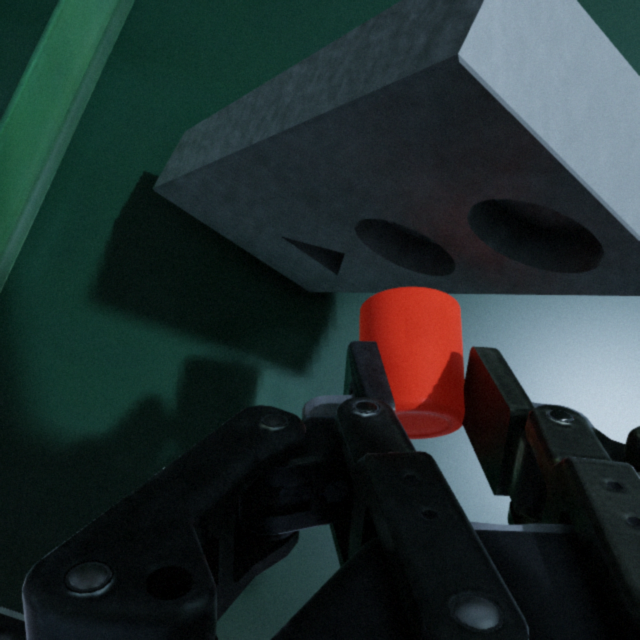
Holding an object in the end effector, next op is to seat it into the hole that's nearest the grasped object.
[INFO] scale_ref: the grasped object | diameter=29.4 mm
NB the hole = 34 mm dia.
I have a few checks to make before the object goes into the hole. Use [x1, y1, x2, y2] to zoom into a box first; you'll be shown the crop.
[270, 180, 640, 550]
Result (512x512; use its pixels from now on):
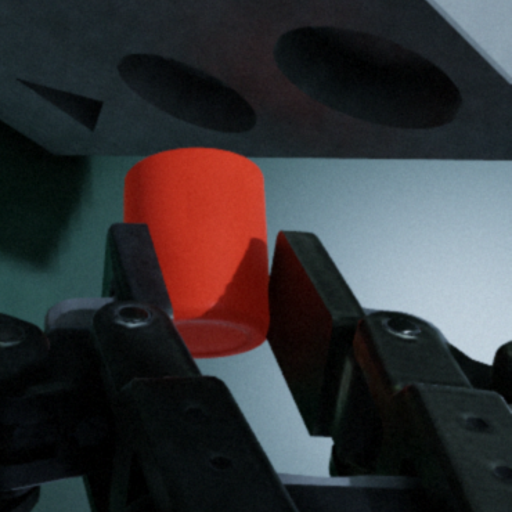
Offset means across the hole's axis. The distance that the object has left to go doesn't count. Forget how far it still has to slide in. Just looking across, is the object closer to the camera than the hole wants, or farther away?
closer
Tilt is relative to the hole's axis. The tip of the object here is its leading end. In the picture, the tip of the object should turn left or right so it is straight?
right
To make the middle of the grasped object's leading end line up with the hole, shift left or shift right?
Left
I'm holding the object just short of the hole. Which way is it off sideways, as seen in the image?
Right.
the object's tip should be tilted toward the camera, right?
yes
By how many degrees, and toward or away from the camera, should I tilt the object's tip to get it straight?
14.8 degrees, toward the camera.
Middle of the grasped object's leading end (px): x=193, y=180
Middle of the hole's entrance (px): x=185, y=95
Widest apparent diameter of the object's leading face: 139 px
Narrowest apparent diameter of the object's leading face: 64 px
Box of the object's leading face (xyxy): [124, 146, 263, 210]
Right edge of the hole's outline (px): x=255, y=126
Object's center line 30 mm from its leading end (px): x=196, y=314
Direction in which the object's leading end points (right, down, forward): [0.04, -0.89, 0.45]
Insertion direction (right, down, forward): [0.43, -0.88, 0.21]
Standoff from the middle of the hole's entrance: 20 mm
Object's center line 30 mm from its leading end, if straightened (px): x=134, y=308
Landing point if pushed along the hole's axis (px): x=229, y=101
